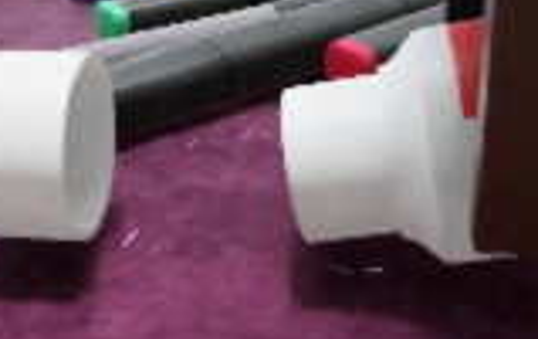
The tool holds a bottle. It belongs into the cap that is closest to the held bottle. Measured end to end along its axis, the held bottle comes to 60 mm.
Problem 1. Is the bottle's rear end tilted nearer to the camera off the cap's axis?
Yes

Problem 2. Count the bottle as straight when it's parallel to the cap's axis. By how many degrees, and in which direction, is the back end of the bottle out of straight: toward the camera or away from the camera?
5.9°, toward the camera

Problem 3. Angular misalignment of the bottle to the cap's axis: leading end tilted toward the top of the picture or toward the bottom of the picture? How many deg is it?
10.5° down
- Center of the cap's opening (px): (91, 147)
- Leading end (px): (298, 165)
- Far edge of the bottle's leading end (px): (308, 164)
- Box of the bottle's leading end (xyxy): [281, 89, 313, 242]
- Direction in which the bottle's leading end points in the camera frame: [-0.97, 0.14, 0.21]
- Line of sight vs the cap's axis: 73.8°

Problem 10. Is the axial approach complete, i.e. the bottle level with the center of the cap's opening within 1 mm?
No
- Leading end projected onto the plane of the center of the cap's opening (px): (91, 156)
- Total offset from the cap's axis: 1.7 mm
